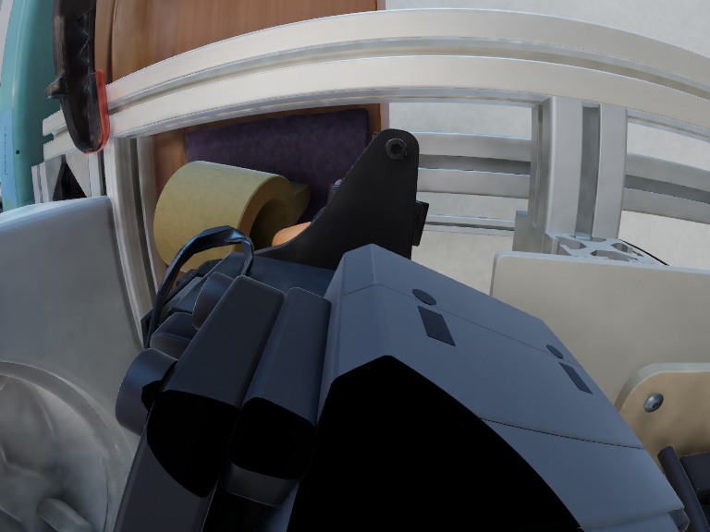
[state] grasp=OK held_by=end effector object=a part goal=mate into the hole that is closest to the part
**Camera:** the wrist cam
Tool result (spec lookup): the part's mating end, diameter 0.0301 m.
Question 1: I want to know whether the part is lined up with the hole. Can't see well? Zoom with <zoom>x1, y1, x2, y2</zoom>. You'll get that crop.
<zoom>180, 180, 340, 340</zoom>
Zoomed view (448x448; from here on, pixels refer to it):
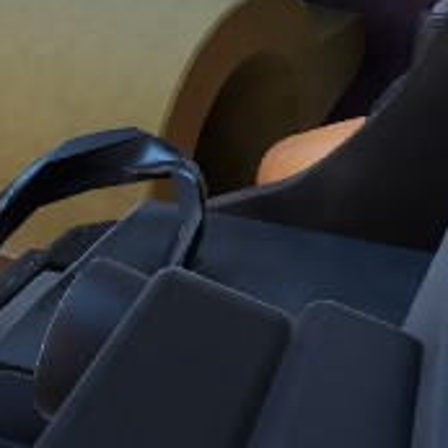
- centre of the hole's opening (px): (247, 159)
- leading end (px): (260, 174)
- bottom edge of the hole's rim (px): (218, 266)
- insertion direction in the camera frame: [-0.94, -0.27, 0.19]
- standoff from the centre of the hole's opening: 4.8 mm
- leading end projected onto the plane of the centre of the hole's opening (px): (233, 167)
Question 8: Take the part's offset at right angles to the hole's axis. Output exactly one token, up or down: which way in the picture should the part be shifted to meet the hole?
up
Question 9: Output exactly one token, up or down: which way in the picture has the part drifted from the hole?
down
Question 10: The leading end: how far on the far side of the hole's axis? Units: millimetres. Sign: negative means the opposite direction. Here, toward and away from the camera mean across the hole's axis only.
-4.1
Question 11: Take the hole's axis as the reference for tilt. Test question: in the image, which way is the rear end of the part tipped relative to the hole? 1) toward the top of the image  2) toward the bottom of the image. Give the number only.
1
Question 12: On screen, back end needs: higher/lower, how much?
Lower, 6°
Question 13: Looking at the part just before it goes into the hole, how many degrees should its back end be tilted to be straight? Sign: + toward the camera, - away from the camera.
+5°
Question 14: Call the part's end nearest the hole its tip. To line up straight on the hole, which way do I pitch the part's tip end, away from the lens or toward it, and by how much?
Away from the lens, 5°
